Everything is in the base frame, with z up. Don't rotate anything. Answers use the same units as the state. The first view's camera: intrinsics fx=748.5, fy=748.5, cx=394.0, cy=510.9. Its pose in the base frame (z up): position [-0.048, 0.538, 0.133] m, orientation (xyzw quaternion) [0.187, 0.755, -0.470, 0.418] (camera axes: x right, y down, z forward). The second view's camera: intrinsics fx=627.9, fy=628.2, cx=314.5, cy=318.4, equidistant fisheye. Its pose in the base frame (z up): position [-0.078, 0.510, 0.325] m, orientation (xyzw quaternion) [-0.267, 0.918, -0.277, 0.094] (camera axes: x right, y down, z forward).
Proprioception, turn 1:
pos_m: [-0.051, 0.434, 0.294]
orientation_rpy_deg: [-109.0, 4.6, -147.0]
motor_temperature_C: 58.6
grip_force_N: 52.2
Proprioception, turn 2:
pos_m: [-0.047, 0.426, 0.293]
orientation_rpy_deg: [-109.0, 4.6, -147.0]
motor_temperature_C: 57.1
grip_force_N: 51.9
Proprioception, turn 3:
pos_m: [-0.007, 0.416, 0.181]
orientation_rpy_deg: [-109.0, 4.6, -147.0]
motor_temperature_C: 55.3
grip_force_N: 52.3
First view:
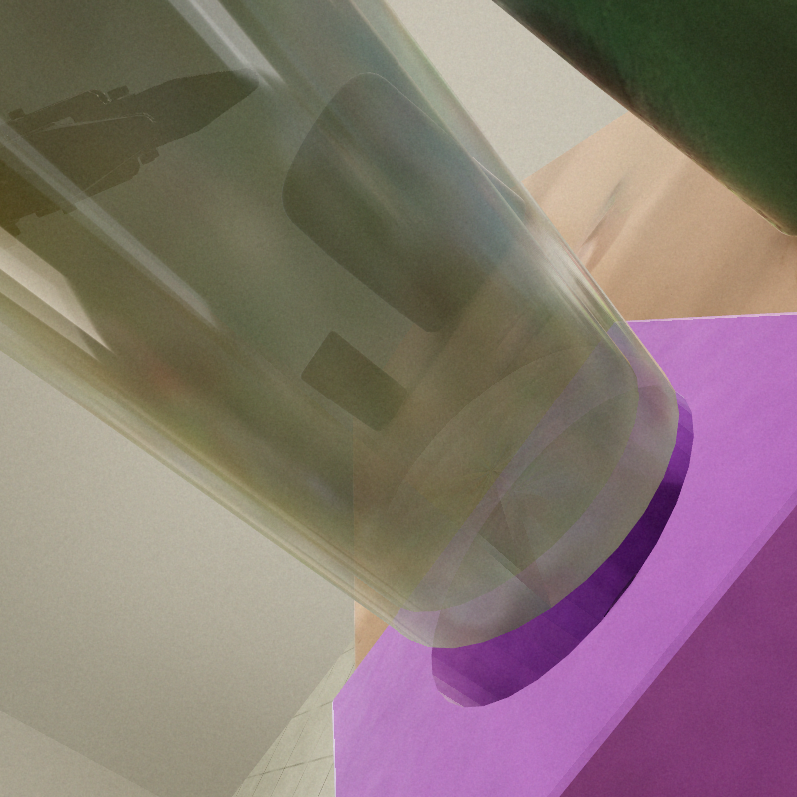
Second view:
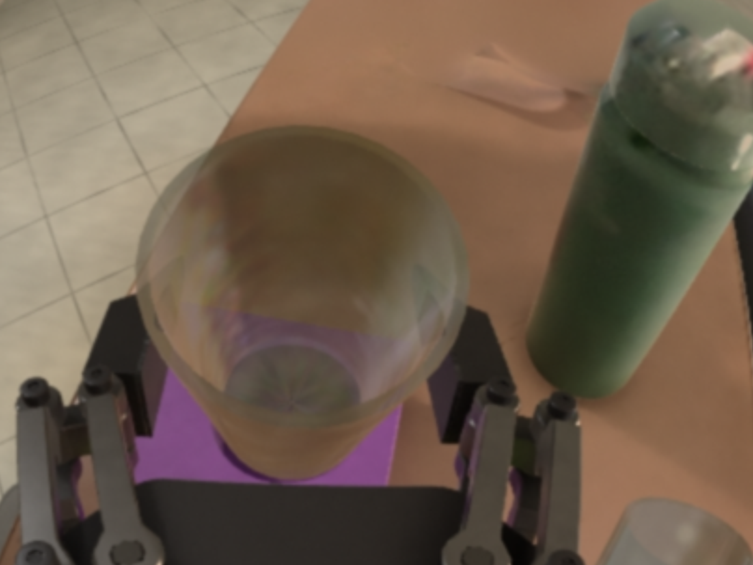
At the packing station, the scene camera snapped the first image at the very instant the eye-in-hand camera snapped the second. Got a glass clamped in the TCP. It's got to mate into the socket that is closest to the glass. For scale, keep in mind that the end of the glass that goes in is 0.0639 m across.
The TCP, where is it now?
[-0.007, 0.416, 0.181]

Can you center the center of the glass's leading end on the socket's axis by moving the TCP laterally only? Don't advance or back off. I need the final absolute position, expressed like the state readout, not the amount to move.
[-0.003, 0.415, 0.181]

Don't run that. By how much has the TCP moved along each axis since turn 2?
[0.040, -0.010, -0.112]
